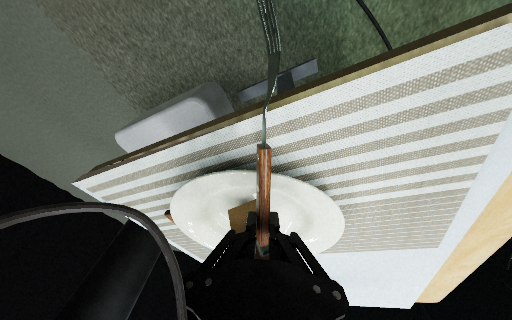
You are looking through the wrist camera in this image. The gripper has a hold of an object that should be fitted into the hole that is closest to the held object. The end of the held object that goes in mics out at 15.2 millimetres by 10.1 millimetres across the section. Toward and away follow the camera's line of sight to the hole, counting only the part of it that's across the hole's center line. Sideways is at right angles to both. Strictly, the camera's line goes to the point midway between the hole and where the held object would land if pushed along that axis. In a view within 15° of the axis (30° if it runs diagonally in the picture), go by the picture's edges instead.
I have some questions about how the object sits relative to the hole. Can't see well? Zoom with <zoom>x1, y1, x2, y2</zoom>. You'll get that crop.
<zoom>210, 180, 310, 280</zoom>
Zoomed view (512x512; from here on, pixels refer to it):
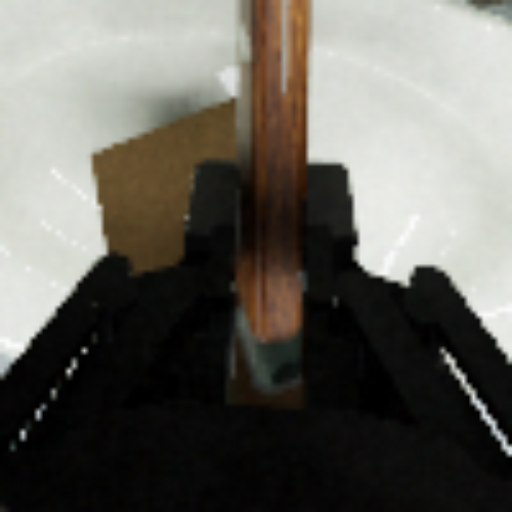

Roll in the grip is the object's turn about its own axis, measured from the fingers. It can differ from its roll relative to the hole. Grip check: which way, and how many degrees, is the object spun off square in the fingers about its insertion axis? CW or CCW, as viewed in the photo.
CCW 16°

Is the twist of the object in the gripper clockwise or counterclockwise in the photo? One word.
counterclockwise

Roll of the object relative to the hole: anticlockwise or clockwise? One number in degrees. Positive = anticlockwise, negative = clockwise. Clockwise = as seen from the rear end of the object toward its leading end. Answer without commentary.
-1

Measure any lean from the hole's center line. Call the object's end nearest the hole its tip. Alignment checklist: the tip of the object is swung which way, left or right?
left

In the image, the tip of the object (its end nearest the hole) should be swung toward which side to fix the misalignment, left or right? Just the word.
right

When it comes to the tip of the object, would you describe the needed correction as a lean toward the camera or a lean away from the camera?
Away

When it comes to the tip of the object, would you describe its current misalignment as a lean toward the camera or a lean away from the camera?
Toward

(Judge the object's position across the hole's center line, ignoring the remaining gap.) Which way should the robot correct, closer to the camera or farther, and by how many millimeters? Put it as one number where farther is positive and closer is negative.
-3 mm
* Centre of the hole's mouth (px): [274, 338]
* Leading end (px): [268, 315]
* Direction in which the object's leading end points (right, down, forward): [0.00, 0.91, 0.41]
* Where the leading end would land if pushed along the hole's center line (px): [273, 324]
